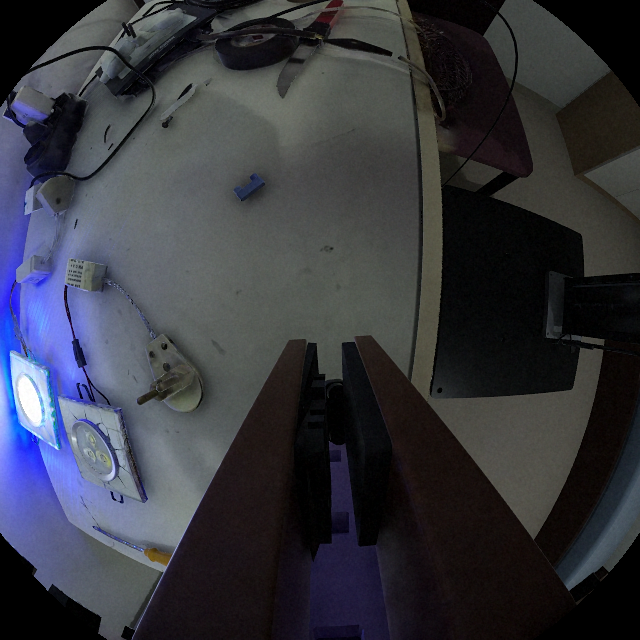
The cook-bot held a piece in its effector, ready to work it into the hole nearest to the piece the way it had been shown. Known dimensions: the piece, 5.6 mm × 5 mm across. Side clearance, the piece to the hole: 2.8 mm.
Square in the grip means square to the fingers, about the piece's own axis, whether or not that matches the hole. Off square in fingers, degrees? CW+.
-11°
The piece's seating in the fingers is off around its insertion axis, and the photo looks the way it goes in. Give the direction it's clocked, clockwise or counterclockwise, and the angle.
counterclockwise, 11°
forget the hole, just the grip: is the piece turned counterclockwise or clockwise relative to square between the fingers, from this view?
counterclockwise
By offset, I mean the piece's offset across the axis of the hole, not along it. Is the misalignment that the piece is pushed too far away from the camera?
No
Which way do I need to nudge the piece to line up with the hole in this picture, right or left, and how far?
Left, 2.3 mm
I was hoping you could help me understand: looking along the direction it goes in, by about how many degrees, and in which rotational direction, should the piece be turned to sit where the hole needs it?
11° clockwise
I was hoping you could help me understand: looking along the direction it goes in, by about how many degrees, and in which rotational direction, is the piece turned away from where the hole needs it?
11° counterclockwise
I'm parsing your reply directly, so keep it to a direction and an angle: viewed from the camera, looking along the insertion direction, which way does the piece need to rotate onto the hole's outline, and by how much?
clockwise 11°
